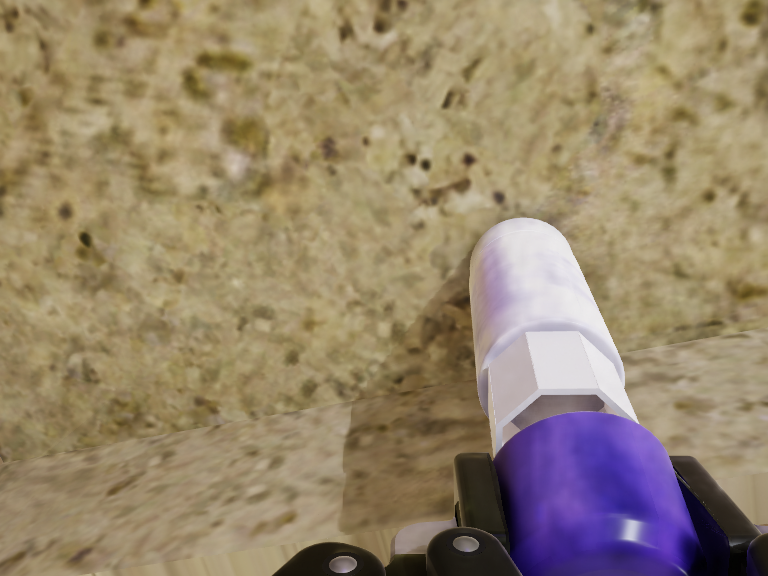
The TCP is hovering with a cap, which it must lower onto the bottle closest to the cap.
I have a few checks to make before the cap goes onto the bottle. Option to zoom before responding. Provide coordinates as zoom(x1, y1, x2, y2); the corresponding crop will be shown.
zoom(448, 256, 768, 576)
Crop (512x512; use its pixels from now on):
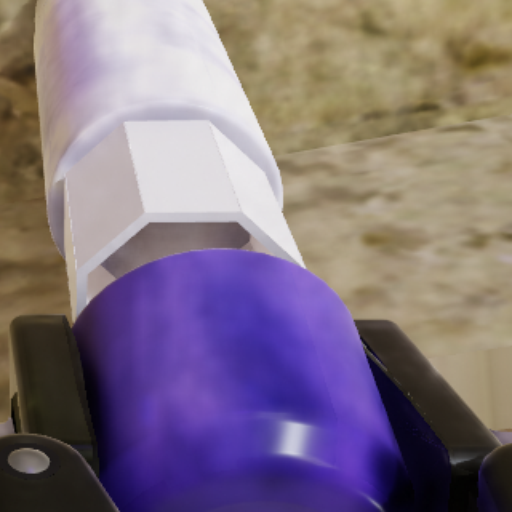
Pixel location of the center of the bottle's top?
(190, 309)
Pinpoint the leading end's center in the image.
(205, 351)
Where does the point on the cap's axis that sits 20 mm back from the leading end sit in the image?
(236, 482)
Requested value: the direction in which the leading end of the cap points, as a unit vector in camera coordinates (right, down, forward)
[0.03, -0.53, 0.85]
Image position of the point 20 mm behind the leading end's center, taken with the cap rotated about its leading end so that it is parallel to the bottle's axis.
(233, 458)
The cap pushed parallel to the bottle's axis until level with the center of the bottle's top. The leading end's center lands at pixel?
(197, 319)
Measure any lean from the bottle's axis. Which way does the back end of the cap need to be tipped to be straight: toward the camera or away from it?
The back end needs to be tipped toward the camera.
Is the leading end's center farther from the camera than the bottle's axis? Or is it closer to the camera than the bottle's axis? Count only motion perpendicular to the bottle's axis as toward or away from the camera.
farther
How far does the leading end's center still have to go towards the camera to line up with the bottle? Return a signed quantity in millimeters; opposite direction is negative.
1.8
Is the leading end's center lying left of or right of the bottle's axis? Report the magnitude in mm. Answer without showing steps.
right, 0.5 mm
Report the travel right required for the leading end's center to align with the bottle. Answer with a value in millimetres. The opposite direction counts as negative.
-0.5
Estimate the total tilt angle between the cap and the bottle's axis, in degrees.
10°
